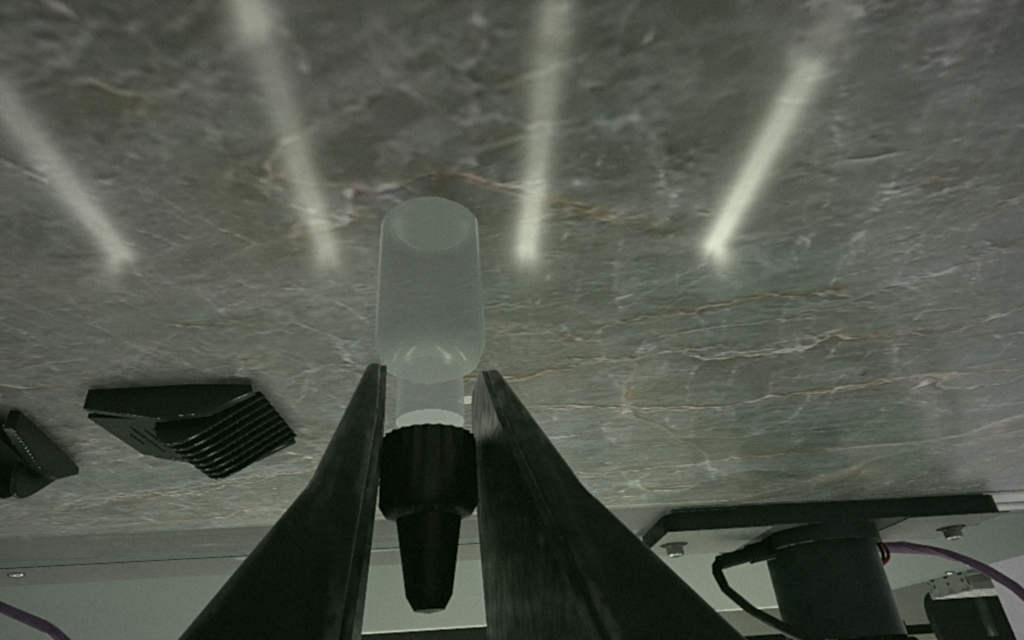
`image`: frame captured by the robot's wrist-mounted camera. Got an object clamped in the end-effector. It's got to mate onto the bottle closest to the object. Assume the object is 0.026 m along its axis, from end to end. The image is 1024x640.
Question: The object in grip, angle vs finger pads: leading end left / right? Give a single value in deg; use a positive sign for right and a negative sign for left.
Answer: -1

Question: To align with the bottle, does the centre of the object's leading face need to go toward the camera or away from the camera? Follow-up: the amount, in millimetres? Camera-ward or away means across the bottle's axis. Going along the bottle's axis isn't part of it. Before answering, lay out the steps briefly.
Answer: Leading end at (428,439), bottle at (430,422)
Gap along the axis ≈ 4.3 mm
Pushed straight on, it lands at (428,415)
Its miss has a component of 7.4 px toward the camera
Scale that way ≈ 2.28 px/mm
Offset = 7.4 / 2.28 = 3.2 mm
Answer: Away, 3.2 mm
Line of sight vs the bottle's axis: 68°
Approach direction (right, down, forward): [-0.06, -0.86, 0.51]
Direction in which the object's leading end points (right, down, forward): [-0.07, -0.87, 0.49]
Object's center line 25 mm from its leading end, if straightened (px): (427,606)
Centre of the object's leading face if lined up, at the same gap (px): (430,446)
